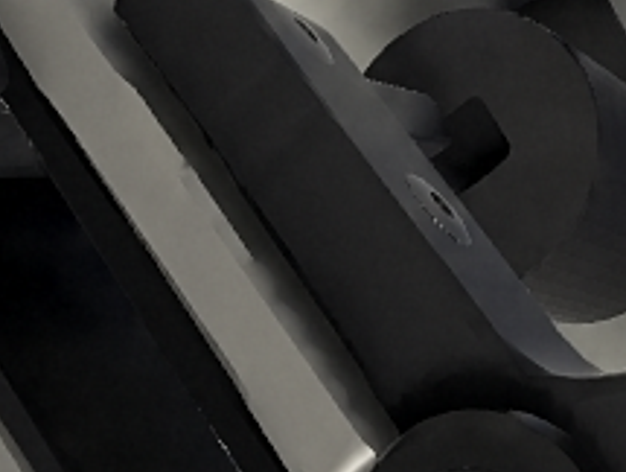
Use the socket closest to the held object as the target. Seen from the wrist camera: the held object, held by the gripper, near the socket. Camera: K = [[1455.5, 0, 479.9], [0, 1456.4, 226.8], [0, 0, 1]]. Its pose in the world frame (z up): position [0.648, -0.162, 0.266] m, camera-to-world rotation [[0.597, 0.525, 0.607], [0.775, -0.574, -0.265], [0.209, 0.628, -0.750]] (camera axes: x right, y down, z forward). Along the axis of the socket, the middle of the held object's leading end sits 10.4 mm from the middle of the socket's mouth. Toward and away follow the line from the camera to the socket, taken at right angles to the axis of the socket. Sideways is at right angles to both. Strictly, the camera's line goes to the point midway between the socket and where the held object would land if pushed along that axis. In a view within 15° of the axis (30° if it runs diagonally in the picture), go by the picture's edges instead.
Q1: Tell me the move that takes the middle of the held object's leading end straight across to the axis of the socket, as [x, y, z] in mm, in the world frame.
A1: [0.5, 1.3, 0.9]
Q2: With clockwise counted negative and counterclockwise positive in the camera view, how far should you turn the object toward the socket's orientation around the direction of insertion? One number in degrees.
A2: +6°
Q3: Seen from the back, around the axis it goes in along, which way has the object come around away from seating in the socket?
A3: Clockwise
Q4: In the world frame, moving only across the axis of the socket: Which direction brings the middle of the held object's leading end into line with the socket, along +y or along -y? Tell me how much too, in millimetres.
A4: +y, 1 mm
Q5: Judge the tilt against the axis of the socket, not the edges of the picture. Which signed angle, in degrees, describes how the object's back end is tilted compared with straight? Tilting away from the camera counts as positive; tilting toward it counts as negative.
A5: -15°
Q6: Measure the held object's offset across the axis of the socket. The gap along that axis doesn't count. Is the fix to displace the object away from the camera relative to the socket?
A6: No
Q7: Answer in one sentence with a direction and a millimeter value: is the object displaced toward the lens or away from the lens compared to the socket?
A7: It is displaced 2 mm away from the lens.
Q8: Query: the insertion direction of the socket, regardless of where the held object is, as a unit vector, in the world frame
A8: [0.86, 0.00, -0.50]
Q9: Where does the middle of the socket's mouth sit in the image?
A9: (461, 149)
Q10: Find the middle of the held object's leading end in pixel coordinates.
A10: (415, 134)
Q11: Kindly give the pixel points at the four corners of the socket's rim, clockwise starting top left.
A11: (407, 146), (477, 92), (515, 153), (444, 207)
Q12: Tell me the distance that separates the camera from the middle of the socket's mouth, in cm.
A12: 19.7 cm
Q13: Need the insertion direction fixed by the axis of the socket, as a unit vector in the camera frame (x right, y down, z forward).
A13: [0.41, 0.14, 0.90]
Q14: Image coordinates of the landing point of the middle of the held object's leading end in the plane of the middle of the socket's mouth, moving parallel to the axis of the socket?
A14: (449, 149)
